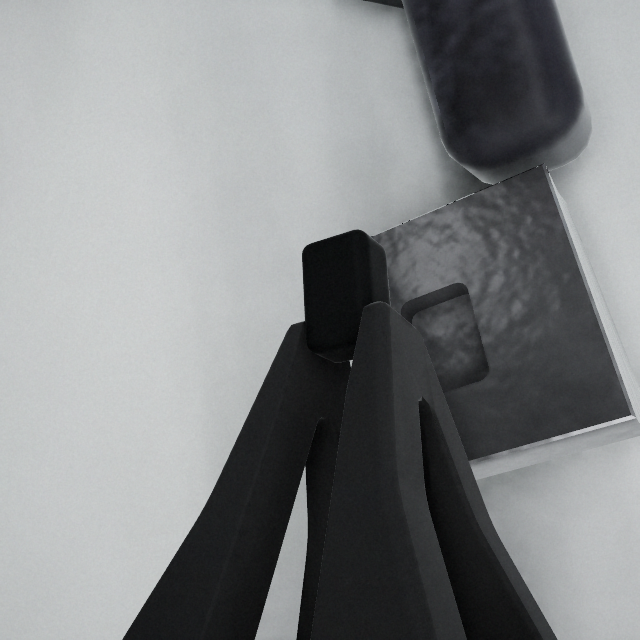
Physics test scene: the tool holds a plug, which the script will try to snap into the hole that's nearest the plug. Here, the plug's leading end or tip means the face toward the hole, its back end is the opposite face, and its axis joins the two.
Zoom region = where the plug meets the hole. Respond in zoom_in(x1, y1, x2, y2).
zoom_in(230, 190, 590, 550)
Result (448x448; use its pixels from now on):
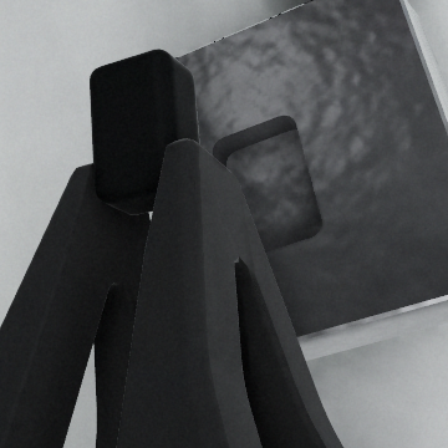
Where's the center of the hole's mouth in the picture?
x=264, y=185
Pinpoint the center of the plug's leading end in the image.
x=163, y=144
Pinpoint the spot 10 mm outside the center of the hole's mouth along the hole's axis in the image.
x=241, y=163
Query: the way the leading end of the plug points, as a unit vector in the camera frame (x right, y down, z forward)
[0.51, 0.28, 0.82]
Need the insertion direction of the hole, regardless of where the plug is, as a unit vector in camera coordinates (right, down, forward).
[0.48, 0.35, 0.80]
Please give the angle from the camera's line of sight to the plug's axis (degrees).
33
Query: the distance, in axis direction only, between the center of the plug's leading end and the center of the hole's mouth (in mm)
30
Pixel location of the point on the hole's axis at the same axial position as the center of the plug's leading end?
x=187, y=111
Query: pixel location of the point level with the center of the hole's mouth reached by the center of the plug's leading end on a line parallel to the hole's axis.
x=244, y=212
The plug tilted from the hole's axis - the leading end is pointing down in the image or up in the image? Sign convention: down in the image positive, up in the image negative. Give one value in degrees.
-4
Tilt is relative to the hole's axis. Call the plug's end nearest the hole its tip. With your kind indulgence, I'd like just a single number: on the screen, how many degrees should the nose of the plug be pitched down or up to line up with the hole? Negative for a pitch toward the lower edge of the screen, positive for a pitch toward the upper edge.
-4°
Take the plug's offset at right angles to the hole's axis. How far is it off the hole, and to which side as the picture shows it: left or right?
4 mm to the left
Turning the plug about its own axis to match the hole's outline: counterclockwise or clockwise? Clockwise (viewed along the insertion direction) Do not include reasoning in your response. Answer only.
counterclockwise
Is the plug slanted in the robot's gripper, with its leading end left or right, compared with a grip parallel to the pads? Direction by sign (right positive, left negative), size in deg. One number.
0
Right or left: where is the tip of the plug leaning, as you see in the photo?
right
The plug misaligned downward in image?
Yes
